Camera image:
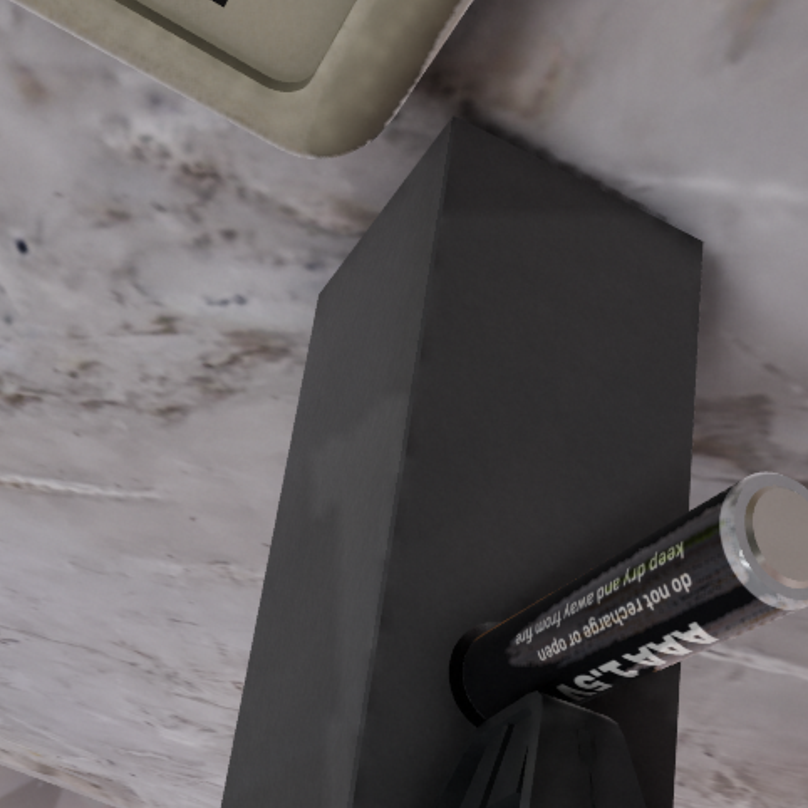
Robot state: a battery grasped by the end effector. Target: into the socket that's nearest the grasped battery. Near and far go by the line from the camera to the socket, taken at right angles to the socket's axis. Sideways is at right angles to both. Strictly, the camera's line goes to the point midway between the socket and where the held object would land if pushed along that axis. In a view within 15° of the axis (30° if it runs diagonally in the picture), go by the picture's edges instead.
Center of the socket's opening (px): (501, 679)
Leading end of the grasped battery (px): (499, 683)
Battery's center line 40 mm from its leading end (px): (749, 555)
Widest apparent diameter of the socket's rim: 119 px
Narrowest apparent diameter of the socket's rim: 100 px
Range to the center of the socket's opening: 12.8 cm
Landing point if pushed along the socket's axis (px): (491, 687)
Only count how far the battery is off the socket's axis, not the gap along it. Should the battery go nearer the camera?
No
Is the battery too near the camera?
Yes
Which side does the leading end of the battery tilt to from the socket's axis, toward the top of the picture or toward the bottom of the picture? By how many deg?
Down, 1°
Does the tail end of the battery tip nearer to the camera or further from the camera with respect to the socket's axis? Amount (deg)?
0°
